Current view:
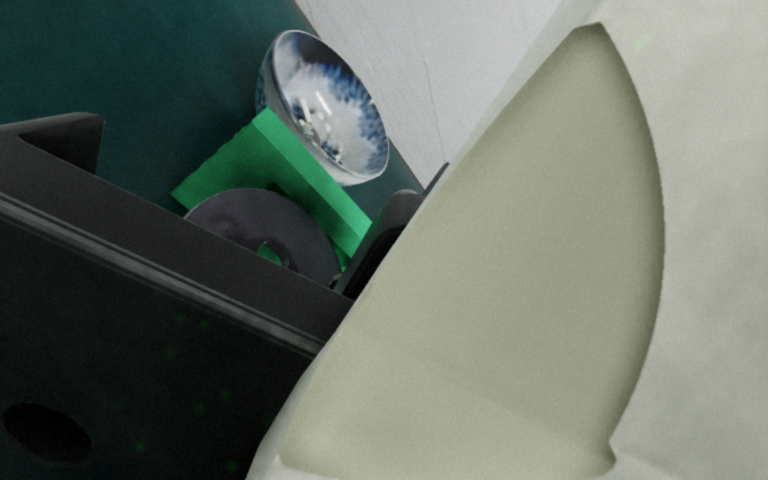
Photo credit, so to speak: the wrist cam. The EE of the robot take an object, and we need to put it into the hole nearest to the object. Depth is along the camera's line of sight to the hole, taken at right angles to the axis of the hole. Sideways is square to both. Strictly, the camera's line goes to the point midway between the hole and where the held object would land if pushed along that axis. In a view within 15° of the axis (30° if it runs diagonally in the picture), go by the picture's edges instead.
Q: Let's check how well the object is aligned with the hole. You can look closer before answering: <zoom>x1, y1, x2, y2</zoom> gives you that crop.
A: <zoom>210, 80, 420, 290</zoom>
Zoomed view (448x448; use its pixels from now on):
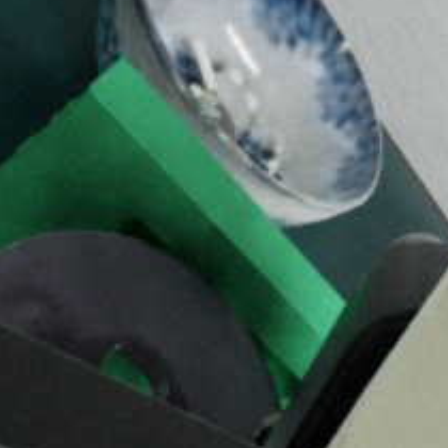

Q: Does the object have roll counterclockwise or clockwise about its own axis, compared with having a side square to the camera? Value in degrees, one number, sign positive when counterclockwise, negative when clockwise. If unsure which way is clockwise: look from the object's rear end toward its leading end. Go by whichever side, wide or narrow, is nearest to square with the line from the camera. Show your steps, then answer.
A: Across its leading end, its midline runs from (179,263) to (242,327)
Square to the camera, that would run from (169,273) to (252,319)
So it's rolled about 24° clockwise
So: -24

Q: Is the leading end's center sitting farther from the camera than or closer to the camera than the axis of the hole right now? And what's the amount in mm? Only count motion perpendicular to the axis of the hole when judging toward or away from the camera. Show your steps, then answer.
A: Leading end at (211,296), hole at (214,315)
Gap along the axis ≈ 3.2 mm
Pushed straight in, it lands at (215,288)
Its miss has a component of 24.4 px closer to the camera
Scale that way ≈ 2.95 px/mm
Offset = 24.4 / 2.95 = 8.3 mm
So: 8.3 mm closer

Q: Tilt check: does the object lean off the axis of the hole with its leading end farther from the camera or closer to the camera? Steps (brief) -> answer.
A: Leading end at (211,296)
20 mm back along its center line: (178,354)
If it were straight, that would be at (181,351)
The difference has a component of 4.0 px farther from the camera
At about 3.05 px/mm, that's 4.0 / 3.05 = 1.3 mm
Its rear end leans asin(1.3 / 20) = 4° that way, so its leading end points closer to the camera
So: Closer

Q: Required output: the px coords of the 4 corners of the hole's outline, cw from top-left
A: (109,233), (135,214), (308,388), (282,400)

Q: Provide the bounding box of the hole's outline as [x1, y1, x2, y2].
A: [109, 214, 308, 400]

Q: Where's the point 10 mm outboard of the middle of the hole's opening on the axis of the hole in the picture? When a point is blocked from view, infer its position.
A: (201,341)

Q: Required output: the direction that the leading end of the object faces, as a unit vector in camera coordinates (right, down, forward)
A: [0.23, -0.68, 0.70]
